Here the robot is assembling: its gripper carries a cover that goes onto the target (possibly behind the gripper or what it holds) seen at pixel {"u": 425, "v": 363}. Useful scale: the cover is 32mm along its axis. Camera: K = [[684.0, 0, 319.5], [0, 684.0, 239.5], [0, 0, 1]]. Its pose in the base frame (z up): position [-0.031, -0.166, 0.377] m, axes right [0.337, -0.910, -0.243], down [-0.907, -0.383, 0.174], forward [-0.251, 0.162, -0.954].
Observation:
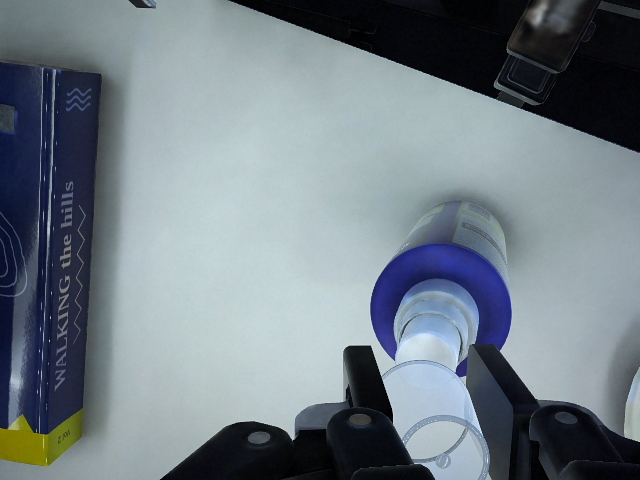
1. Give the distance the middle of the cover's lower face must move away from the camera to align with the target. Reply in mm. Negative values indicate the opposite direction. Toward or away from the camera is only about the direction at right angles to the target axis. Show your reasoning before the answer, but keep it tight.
Leading end at (419, 411), target at (425, 363)
Gap along the axis ≈ 28.3 mm
Pushed straight on, it lands at (429, 370)
Its miss has a component of 5.6 px farther from the camera
Scale that way ≈ 3.3 px/mm
Offset = 5.6 / 3.3 = 1.7 mm
So: -1.7
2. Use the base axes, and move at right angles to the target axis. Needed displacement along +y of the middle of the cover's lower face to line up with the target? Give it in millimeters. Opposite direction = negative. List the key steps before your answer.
Move right ≈ -1.7 mm, along [0.14, -0.99, 0.00]
Move farther from the camera ≈ -1.7 mm, along [-0.99, -0.14, 0.00]
y: -1.7 × -0.99 + -1.7 × -0.14 = 1.9 mm
So: +1.9
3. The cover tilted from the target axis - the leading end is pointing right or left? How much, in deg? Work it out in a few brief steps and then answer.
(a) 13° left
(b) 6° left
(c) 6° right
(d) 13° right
Leading end at (419, 411)
30 mm back along its center line: (442, 458)
If it were straight, that would be at (403, 471)
The difference has a component of 33.5 px right
At about 5.06 px/mm, that's 33.5 / 5.06 = 6.6 mm
Its back end leans asin(6.6 / 30) = 13° that way, so its leading end points left
So: a
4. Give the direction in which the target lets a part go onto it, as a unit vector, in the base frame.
[0.00, 0.00, -1.00]
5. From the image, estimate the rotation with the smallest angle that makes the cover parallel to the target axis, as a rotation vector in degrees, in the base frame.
[-11, -11, 0]
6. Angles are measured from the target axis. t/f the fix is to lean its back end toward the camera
false
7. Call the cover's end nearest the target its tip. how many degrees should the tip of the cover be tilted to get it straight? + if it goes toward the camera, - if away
+10°
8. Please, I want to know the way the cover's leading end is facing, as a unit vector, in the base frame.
[-0.19, 0.20, -0.96]
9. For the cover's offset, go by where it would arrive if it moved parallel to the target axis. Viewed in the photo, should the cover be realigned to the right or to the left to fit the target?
Left
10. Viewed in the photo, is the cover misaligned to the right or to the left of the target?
Right
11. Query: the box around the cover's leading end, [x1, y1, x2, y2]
[366, 359, 471, 462]
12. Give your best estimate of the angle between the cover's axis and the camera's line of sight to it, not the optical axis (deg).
20
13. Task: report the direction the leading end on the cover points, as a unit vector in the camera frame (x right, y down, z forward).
[-0.01, -0.07, 1.00]
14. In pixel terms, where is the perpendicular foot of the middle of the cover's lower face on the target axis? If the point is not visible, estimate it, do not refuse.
(414, 402)
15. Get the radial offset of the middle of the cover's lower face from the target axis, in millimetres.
2.4
